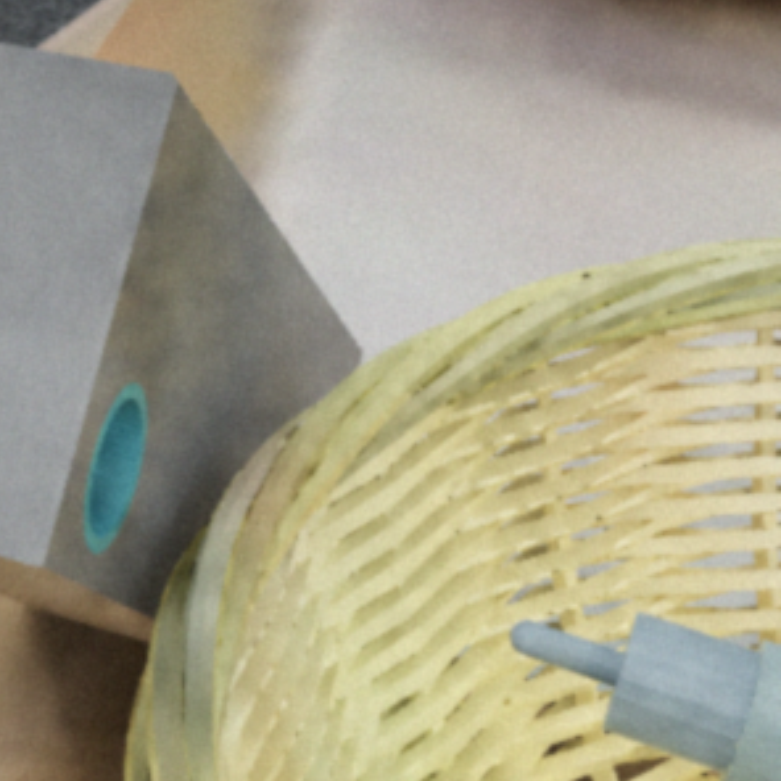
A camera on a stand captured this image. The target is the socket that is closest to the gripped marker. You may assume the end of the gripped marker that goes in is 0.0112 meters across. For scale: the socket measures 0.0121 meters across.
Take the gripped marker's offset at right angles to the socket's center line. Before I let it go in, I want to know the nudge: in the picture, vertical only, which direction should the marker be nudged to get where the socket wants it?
Up

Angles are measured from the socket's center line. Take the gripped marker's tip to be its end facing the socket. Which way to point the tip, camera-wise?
Away from the camera.

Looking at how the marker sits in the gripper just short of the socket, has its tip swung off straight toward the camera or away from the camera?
Its tip has swung 5° toward the camera.

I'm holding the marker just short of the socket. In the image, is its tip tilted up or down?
Up

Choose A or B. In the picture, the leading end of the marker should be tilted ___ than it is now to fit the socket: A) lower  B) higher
A

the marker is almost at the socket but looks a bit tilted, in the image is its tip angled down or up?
its tip is angled up.

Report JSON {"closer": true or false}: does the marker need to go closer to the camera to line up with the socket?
{"closer": false}
